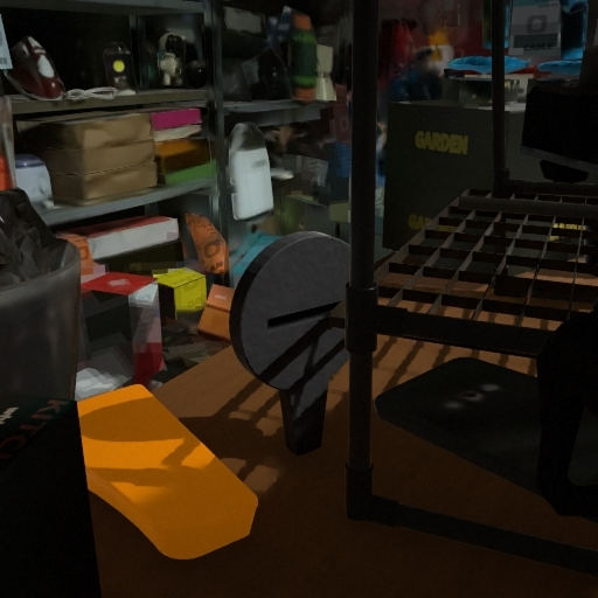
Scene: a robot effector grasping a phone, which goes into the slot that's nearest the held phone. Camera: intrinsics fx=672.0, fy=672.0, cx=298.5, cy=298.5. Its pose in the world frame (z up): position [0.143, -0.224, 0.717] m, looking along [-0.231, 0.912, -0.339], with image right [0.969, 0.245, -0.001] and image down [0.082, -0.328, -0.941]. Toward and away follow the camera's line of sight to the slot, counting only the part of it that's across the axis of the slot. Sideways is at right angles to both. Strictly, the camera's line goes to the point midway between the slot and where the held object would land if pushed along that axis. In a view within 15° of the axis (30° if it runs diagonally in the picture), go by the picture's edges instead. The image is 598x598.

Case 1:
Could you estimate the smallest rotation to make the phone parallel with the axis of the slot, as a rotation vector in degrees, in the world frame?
[5, 6, 4]
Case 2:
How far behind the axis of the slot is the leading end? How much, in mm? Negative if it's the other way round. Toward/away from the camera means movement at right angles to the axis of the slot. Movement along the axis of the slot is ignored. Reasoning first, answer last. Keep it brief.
Leading end at [417, 382], slot at [310, 315]
Gap along the axis ≈ 120.4 mm
Pushed straight in, it lands at [293, 317]
Its miss has a component of 14.3 px toward the viewer
Scale that way ≈ 1.09 px/mm
Offset = 14.3 / 1.09 = 13.1 mm
Answer: -13.1
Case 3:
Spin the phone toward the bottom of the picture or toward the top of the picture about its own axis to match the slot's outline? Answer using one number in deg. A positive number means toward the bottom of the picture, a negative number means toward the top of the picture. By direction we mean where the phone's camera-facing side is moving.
-8
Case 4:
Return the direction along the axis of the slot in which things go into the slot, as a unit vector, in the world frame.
[-0.76, 0.65, 0.00]
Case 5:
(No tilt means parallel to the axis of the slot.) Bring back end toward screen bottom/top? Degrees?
Toward screen bottom, 5°
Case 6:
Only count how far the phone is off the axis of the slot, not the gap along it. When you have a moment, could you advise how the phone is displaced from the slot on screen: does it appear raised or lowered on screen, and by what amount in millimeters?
Lowered, 7.0 mm
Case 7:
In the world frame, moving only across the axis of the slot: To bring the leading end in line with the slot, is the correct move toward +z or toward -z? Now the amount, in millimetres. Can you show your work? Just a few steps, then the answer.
Move toward the bottom of the picture ≈ -7.0 mm, along [-0.36, -0.42, -0.83]
Move away from the viewer ≈ 13.2 mm, along [0.54, 0.63, -0.56]
z: -7.0 × -0.83 + 13.2 × -0.56 = -1.6 mm
Answer: -z, 1.6 mm
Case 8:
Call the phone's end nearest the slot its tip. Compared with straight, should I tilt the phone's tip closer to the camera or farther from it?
Closer to the camera.
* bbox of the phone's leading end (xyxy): [372, 356, 458, 411]
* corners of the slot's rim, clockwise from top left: [267, 319], [349, 298], [349, 311], [267, 333]
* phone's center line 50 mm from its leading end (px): [485, 409]
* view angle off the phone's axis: 44°
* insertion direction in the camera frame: [-0.58, -0.28, 0.77]
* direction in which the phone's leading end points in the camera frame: [-0.52, -0.15, 0.84]
